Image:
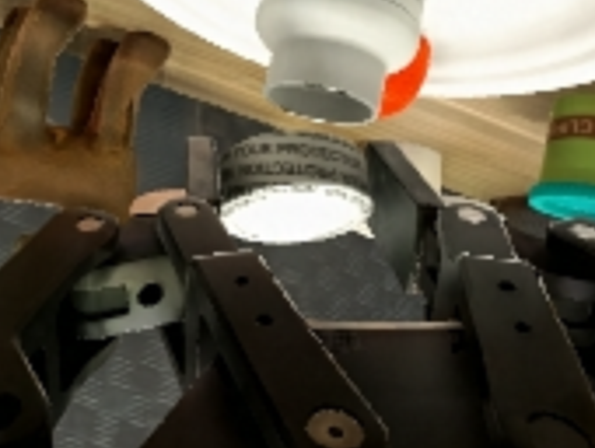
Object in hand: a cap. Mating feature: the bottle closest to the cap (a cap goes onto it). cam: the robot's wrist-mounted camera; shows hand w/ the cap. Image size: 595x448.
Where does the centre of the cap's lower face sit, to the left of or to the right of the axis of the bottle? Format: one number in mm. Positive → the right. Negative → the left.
-5.0
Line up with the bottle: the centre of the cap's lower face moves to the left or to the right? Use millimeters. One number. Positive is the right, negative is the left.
5.0
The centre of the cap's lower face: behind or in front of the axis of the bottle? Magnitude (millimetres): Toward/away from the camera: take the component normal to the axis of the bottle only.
Hard to tell from this view: somewhere between 12.0 mm in front and 2.0 mm behind. I'd look again from closer, or from another side.
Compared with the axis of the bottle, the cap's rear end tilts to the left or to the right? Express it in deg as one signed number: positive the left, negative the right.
-17
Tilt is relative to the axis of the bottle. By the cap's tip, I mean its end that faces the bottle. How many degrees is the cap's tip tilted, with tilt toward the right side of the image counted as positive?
-17°
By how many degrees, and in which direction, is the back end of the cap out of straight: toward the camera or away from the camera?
15°, toward the camera
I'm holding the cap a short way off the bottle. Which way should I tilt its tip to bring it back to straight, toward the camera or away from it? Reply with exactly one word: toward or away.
toward
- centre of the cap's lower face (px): (287, 163)
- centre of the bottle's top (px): (319, 105)
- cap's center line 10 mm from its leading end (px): (291, 198)
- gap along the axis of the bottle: 18.7 mm
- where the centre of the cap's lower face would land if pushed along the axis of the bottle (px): (301, 98)
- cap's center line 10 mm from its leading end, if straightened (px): (279, 199)
